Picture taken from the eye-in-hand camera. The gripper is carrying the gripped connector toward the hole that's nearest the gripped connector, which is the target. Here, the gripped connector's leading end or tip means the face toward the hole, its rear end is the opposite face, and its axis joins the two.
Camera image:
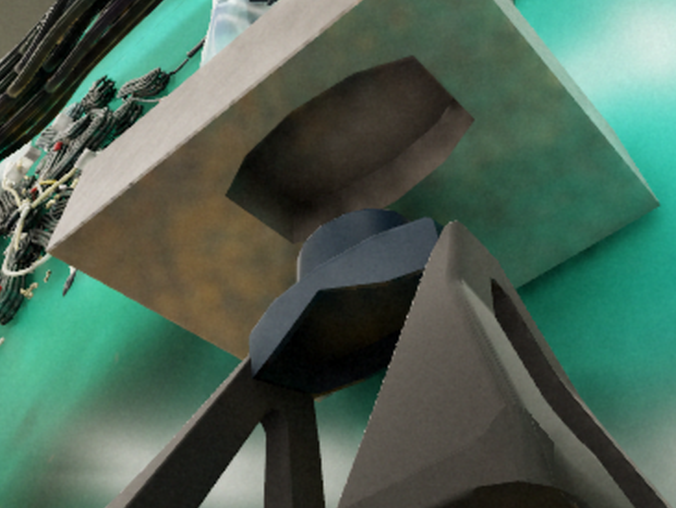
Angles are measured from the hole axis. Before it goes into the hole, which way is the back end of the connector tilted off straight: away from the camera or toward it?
The back end is tilted 8° away from the camera.
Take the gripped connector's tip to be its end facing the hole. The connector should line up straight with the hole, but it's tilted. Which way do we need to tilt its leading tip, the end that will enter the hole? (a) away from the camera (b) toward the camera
a
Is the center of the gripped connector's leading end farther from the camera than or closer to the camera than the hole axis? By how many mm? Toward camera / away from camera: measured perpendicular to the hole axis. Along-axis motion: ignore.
farther, 19 mm
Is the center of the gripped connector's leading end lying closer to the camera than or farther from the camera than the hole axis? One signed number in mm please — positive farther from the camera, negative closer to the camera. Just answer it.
19
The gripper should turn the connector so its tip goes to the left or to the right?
So the tip goes to the right.
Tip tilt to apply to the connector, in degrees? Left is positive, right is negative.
-7°
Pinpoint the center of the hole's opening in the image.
(347,158)
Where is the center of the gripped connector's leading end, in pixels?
(354,241)
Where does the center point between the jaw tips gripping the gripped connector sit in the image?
(372,302)
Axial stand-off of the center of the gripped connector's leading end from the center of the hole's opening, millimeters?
7 mm
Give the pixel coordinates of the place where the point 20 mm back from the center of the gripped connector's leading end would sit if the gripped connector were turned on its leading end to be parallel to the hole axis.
(358,314)
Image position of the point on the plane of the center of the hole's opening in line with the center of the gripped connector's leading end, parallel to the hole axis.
(353,219)
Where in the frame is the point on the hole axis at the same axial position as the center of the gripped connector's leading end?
(348,179)
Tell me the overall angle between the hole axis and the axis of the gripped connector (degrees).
11°
